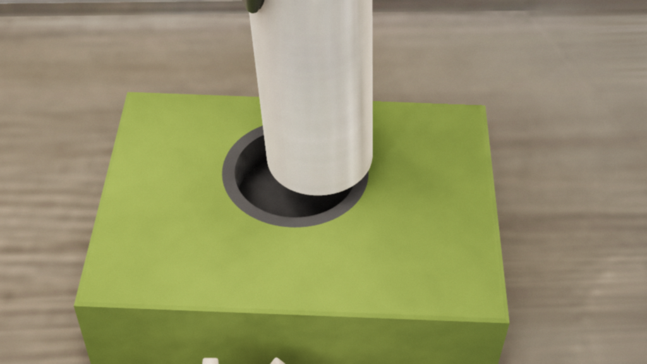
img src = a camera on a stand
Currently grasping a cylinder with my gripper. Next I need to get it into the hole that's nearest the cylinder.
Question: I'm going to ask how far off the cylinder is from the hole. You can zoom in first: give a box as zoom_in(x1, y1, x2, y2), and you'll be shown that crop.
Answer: zoom_in(150, 0, 500, 350)
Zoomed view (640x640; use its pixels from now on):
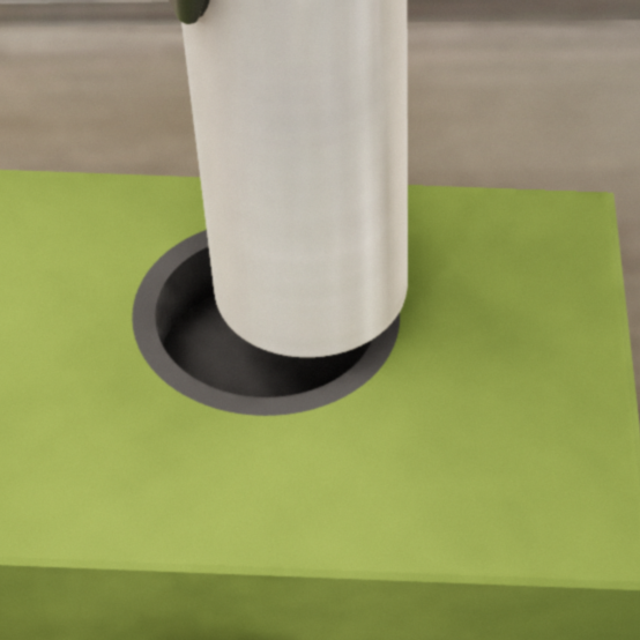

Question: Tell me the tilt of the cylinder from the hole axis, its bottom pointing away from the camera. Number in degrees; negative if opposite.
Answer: 1

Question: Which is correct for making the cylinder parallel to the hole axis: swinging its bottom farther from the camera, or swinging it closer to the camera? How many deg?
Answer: Closer, 1 degree

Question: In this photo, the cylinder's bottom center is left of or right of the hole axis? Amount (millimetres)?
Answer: Right, 6.7 mm

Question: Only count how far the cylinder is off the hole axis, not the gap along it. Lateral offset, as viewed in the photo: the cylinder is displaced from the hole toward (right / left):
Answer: Right

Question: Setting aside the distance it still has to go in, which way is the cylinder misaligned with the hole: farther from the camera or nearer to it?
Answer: Farther

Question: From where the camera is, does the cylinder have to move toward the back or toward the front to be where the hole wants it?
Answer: front

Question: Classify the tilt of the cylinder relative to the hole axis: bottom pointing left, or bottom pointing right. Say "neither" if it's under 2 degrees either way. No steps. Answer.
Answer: Right

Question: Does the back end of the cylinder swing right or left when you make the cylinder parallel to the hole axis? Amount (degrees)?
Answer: Right, 3 degrees

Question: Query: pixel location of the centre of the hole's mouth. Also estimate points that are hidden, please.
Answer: (266, 312)

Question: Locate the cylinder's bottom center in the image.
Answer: (310, 284)

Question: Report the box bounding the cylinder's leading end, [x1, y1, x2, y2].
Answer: [214, 216, 406, 357]

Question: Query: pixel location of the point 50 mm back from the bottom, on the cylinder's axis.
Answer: (294, 22)

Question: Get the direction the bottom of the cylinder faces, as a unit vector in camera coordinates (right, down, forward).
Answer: [0.04, 0.66, 0.75]

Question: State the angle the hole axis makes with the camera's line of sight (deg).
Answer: 43 degrees

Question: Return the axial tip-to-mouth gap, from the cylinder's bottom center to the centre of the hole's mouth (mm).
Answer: 4.4 mm

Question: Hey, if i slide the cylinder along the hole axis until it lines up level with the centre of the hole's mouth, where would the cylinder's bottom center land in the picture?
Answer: (310, 304)
